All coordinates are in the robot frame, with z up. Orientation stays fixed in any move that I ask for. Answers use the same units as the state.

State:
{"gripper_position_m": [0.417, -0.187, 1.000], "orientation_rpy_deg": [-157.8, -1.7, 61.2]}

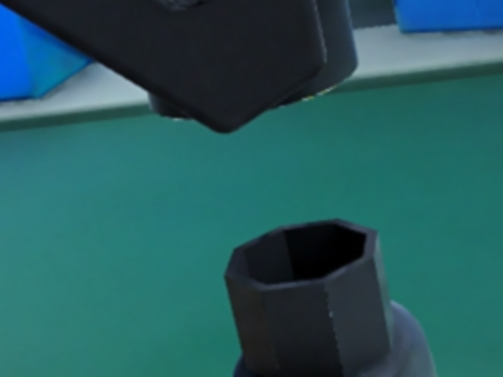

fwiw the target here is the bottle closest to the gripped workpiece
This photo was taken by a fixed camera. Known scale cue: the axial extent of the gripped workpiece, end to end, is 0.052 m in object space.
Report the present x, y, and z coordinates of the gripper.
[0.417, -0.187, 1.000]

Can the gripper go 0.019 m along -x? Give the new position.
[0.398, -0.187, 1.000]
